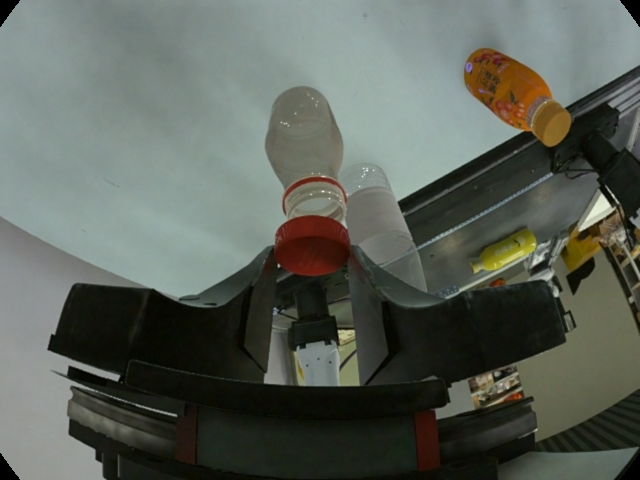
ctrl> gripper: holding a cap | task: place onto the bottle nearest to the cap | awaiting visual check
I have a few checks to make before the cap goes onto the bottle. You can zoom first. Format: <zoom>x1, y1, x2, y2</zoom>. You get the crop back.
<zoom>230, 120, 380, 270</zoom>
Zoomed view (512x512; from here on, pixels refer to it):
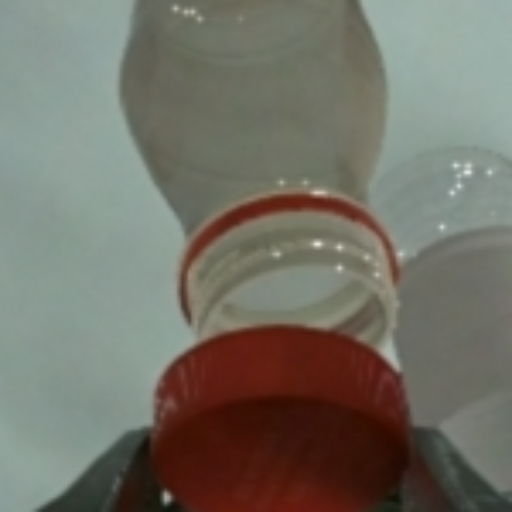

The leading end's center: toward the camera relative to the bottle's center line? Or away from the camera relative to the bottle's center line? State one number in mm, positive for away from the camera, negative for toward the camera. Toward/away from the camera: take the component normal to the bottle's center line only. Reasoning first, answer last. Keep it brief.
Leading end at (279, 408), bottle at (298, 335)
Gap along the axis ≈ 17.5 mm
Pushed straight on, it lands at (266, 325)
Its miss has a component of 15.1 px toward the camera
Scale that way ≈ 3.78 px/mm
Offset = 15.1 / 3.78 = 4.0 mm
Final answer: -4.0

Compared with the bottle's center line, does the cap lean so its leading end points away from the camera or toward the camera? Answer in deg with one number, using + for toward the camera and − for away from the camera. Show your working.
Leading end at (279, 408)
10 mm back along its center line: (280, 461)
If it were straight, that would be at (288, 461)
The difference has a component of 0.8 px toward the camera
At about 3.51 px/mm, that's 0.8 / 3.51 = 0.2 mm
Its tail end leans asin(0.2 / 10) = 1° that way, so its leading end points away from the camera
Final answer: -1
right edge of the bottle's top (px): (396, 318)
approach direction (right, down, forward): [-0.15, -0.80, 0.58]
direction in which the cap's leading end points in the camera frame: [-0.03, -0.81, 0.59]
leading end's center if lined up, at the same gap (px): (313, 417)
